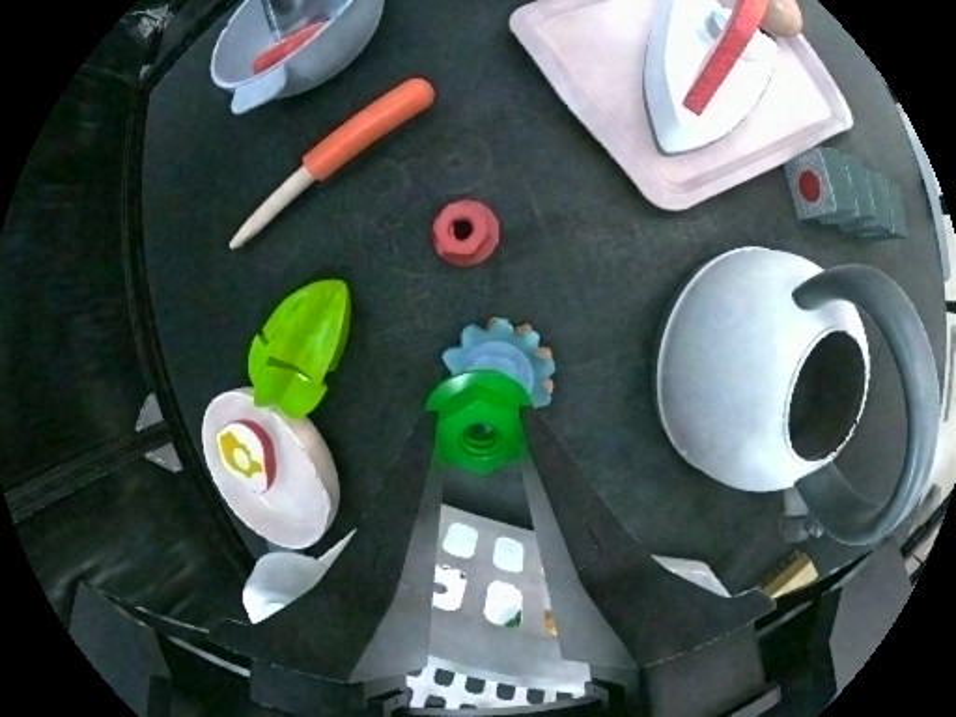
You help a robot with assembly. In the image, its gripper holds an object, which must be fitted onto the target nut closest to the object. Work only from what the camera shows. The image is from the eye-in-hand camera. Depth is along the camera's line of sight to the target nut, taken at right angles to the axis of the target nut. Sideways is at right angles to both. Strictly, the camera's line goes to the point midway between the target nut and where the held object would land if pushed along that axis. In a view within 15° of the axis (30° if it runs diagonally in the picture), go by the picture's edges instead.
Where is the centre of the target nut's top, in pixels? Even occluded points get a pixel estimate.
(493, 384)
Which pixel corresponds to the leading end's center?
(479, 416)
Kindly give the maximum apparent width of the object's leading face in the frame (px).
108 px
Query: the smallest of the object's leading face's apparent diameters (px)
88 px
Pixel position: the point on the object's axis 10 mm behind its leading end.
(480, 436)
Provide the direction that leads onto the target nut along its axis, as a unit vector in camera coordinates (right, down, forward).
[0.16, -0.18, 0.97]
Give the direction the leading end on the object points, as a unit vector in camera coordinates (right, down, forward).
[-0.03, -0.44, 0.90]
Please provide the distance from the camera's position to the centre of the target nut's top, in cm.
14.2 cm
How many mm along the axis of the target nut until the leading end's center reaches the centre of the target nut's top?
Unclear at this size: roughly 30 to 45 mm. A closer look would settle it.
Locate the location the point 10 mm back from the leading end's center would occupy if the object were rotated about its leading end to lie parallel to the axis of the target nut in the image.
(473, 428)
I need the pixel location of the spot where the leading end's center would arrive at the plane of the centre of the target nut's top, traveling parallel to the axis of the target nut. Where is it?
(493, 385)
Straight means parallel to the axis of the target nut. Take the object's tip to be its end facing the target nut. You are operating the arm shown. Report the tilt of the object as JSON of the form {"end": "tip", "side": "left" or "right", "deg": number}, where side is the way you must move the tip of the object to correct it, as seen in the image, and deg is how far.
{"end": "tip", "side": "right", "deg": 16}
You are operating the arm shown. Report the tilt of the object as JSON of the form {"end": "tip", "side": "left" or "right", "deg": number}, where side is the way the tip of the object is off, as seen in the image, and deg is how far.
{"end": "tip", "side": "left", "deg": 16}
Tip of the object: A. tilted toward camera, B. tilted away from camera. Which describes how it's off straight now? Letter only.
A
